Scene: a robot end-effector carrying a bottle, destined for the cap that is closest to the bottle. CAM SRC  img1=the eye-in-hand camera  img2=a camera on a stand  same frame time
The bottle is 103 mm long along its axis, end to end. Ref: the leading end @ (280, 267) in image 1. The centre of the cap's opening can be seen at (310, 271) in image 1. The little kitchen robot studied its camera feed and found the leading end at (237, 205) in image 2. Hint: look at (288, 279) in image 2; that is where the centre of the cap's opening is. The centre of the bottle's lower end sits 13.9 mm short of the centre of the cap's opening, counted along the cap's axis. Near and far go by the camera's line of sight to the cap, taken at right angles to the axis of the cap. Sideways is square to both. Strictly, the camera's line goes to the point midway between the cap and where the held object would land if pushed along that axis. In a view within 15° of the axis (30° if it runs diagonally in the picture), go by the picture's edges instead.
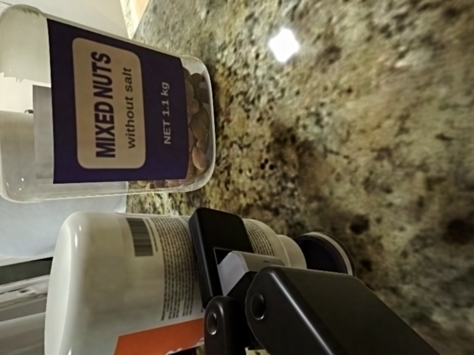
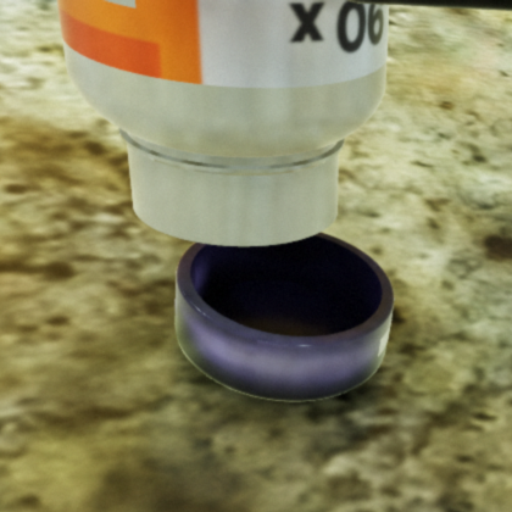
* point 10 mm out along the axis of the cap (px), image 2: (293, 234)
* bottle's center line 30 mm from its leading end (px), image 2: (230, 28)
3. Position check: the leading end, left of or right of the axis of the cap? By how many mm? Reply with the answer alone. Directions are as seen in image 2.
left, 10 mm
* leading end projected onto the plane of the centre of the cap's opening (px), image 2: (233, 271)
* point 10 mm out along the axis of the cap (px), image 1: (299, 276)
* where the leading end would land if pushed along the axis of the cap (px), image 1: (296, 261)
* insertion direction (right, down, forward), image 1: [0.75, -0.03, 0.66]
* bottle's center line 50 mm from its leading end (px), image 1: (202, 275)
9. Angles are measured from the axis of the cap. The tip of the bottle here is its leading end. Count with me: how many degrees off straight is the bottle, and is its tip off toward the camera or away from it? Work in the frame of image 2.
7.9 degrees, toward the camera.
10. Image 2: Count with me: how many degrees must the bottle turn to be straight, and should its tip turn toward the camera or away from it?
7.9 degrees, away from the camera.
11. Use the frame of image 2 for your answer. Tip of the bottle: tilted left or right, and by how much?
Right by 5.6°
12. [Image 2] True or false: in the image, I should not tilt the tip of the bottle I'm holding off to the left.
False
